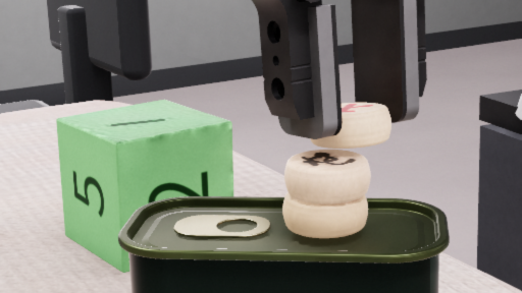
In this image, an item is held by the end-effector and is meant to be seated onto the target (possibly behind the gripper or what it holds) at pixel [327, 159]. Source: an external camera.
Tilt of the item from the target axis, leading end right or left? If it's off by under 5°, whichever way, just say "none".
none
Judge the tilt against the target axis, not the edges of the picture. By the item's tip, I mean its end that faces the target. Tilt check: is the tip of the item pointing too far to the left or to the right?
right
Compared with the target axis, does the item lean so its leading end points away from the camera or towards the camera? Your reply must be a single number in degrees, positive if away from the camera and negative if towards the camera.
-4
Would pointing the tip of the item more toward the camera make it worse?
Yes
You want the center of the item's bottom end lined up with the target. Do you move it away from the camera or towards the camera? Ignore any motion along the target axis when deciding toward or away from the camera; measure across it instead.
Towards
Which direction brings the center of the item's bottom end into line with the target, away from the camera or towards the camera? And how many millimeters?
12.3 mm towards
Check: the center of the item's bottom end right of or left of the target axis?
Right
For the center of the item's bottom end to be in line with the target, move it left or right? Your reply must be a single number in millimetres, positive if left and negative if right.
6.8
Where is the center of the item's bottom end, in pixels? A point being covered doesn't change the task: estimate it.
(350, 141)
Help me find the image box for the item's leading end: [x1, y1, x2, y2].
[310, 133, 390, 149]
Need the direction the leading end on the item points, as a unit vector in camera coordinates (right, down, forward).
[0.07, 0.98, 0.19]
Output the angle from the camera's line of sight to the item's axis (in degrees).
79
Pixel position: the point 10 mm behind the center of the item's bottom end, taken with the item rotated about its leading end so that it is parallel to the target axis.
(349, 109)
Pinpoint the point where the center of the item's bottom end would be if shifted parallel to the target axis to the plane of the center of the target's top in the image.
(350, 147)
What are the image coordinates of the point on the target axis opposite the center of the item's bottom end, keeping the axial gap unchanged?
(327, 153)
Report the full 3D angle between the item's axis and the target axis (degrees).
5
